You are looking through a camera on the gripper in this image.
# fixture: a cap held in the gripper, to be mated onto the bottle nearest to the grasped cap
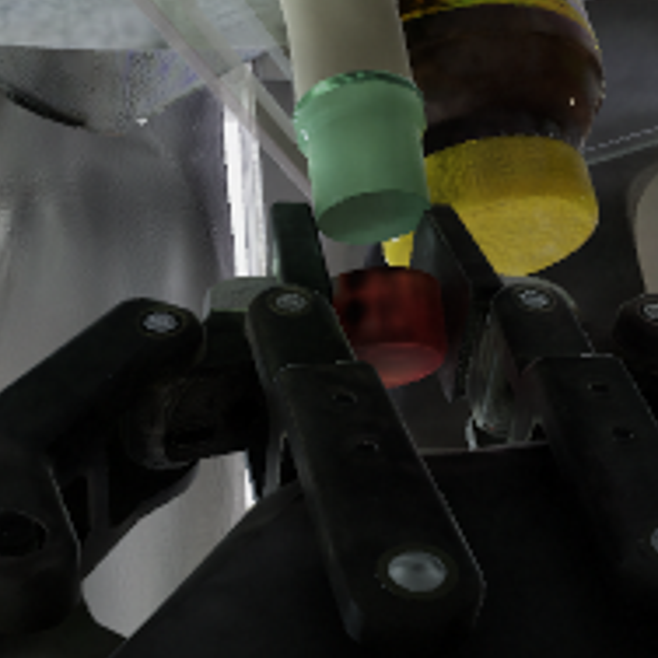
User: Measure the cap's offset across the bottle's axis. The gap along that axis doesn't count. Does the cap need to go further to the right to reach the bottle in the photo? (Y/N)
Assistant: Y

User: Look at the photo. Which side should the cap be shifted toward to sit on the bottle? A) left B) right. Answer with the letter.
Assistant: B

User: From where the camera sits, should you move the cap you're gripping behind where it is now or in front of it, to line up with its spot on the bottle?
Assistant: Behind

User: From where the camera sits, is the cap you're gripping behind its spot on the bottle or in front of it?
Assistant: In front

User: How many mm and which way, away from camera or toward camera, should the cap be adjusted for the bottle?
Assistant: 3 mm away from the camera.

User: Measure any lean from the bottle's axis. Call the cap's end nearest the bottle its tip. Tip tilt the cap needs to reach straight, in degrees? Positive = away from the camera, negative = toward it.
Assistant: -4°
